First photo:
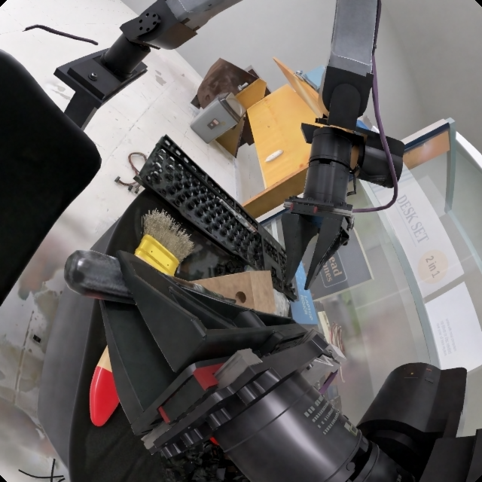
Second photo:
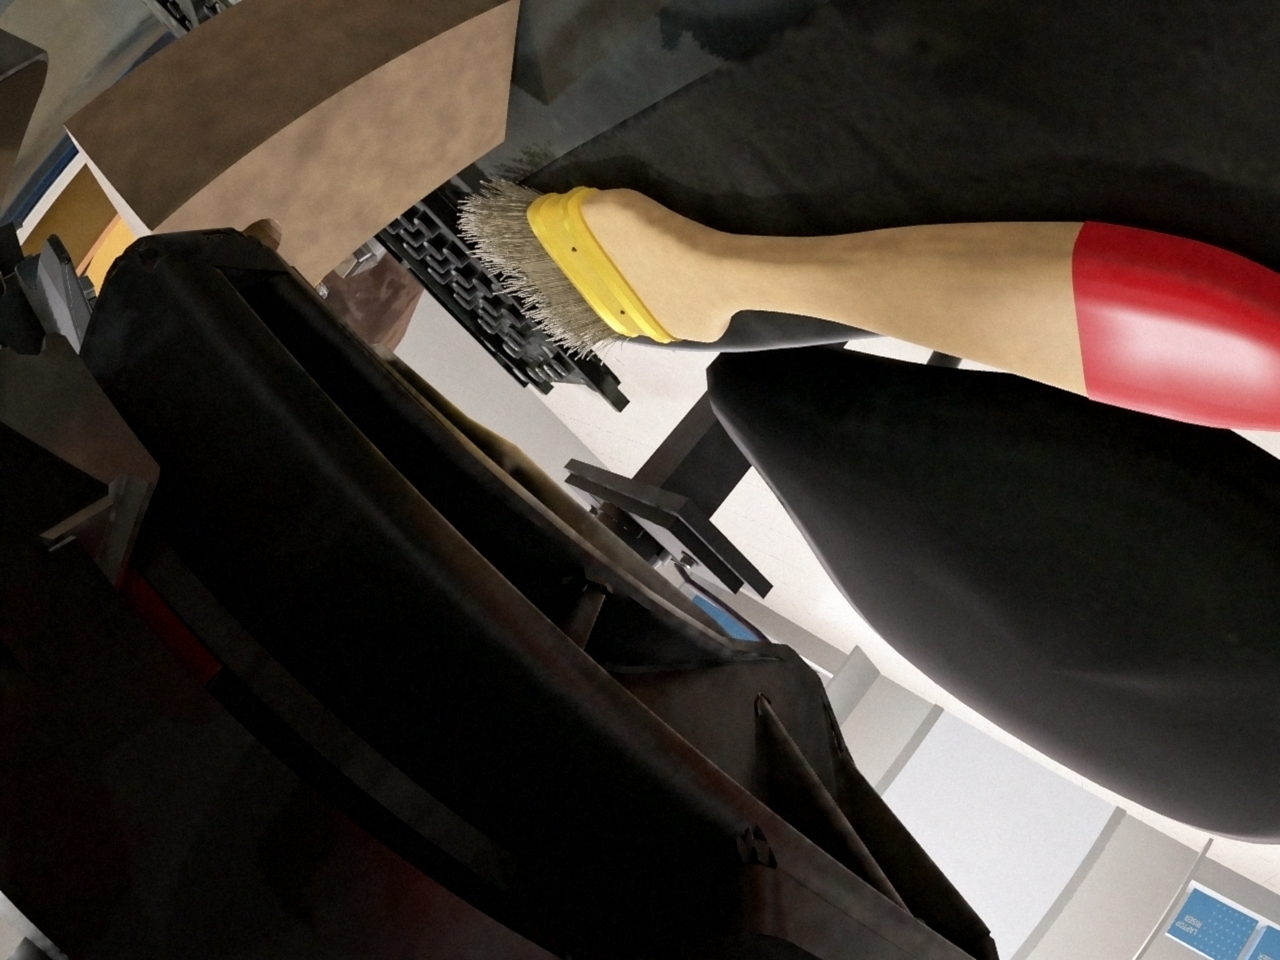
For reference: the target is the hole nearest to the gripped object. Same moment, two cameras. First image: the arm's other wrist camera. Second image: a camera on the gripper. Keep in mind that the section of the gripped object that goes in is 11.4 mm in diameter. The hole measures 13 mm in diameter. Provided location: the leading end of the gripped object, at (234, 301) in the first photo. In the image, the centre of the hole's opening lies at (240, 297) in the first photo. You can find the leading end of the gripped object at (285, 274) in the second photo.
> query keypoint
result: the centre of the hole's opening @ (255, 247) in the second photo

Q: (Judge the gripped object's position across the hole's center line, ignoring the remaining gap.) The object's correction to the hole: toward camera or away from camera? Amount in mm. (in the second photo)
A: Away from camera, 2.4 mm.

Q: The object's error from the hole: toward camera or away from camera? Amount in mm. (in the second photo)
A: Toward camera, 2.4 mm.

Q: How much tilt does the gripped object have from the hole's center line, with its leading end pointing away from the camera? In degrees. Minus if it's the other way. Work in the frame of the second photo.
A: -10

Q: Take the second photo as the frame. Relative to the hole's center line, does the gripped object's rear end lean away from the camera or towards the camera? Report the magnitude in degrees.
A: 10° away
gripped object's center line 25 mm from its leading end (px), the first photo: (218, 299)
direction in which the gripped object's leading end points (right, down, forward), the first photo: [0.52, 0.29, 0.80]
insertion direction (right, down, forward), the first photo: [0.53, 0.11, 0.84]
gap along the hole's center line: 12.0 mm
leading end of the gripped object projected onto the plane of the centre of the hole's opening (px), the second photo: (250, 241)
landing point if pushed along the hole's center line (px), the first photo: (241, 300)
